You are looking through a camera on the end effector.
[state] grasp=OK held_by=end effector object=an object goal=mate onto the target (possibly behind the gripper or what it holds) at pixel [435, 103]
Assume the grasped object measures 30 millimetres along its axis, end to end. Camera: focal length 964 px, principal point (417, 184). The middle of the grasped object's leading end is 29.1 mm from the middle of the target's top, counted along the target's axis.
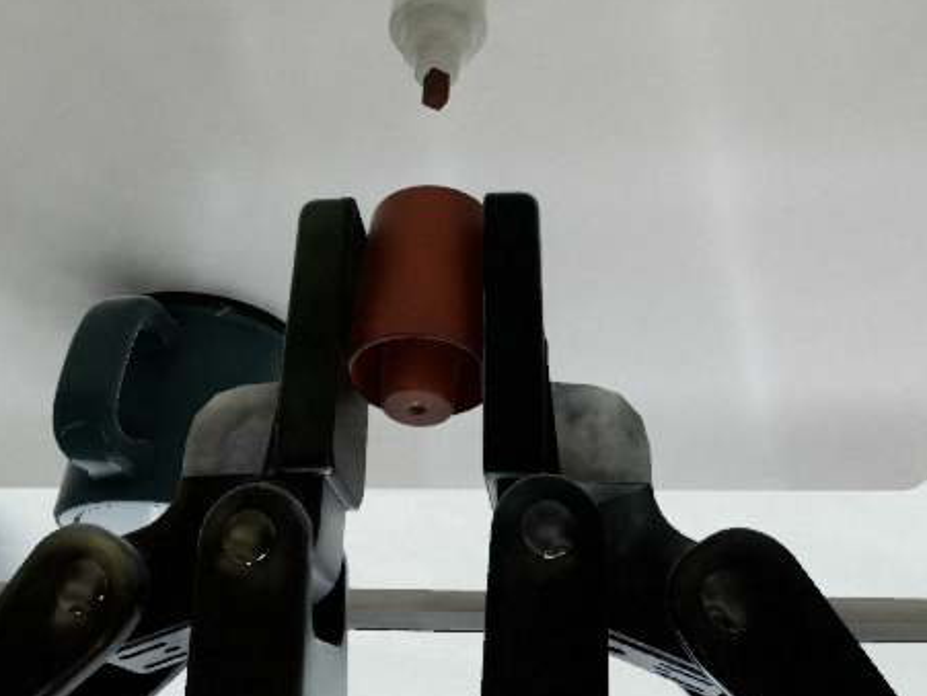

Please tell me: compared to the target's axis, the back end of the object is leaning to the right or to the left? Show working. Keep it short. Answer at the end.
Leading end at (432, 227)
30 mm back along its center line: (416, 407)
If it were straight, that would be at (424, 421)
The difference has a component of 8.4 px to the left
At about 7.99 px/mm, that's 8.4 / 7.99 = 1.1 mm
Its back end leans asin(1.1 / 30) = 2° that way, so its leading end points to the right
Answer: left

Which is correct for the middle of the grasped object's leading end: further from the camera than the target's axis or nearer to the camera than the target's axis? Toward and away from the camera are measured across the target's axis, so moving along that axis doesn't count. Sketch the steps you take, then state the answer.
Leading end at (432, 227), target at (435, 103)
Gap along the axis ≈ 29.1 mm
Pushed straight on, it lands at (438, 81)
Its miss has a component of 21.6 px nearer to the camera
Scale that way ≈ 4.12 px/mm
Offset = 21.6 / 4.12 = 5.2 mm
Answer: nearer

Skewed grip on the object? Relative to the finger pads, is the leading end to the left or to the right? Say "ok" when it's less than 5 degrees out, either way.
ok

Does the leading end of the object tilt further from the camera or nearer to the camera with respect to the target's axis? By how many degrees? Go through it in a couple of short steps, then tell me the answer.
If it were straight, the object would be seen about 55° from end-on
It's seen about 48° from end-on
Its back end leans 55 - 48 = 7° nearer to the camera, so its leading end points further from the camera
Answer: further, 7 degrees
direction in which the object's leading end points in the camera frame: [0.08, -0.71, 0.70]
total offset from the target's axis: 5.3 mm
